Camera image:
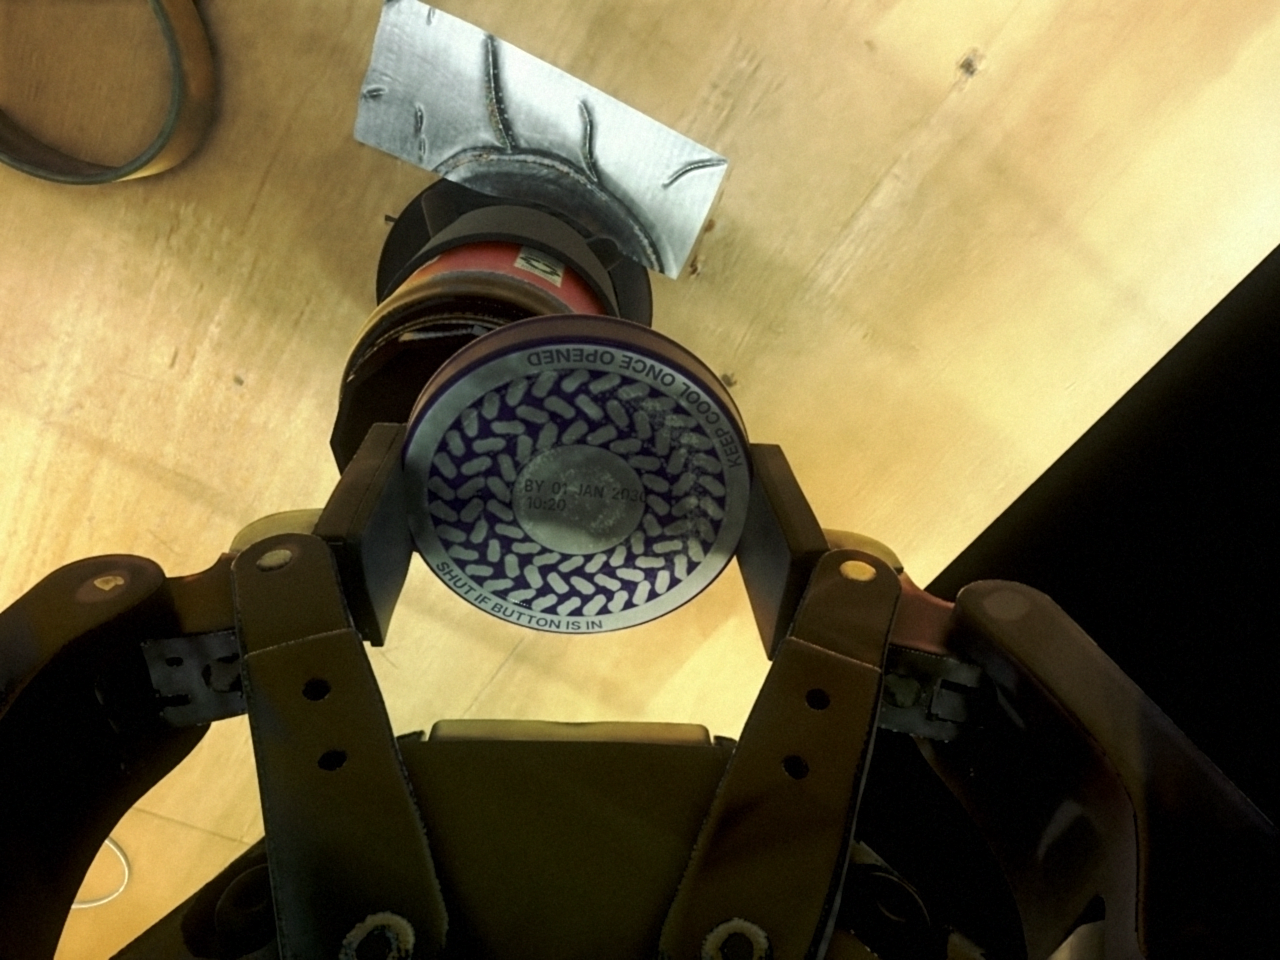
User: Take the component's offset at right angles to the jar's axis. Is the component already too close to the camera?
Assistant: Yes
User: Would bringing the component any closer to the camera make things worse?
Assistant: Yes
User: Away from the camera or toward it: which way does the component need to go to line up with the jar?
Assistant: away
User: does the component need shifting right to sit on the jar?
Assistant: no
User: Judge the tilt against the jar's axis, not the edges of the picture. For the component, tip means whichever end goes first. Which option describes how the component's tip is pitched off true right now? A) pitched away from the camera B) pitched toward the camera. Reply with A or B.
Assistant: B
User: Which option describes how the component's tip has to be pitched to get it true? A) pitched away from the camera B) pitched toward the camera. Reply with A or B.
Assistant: A
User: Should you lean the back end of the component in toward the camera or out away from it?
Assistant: toward
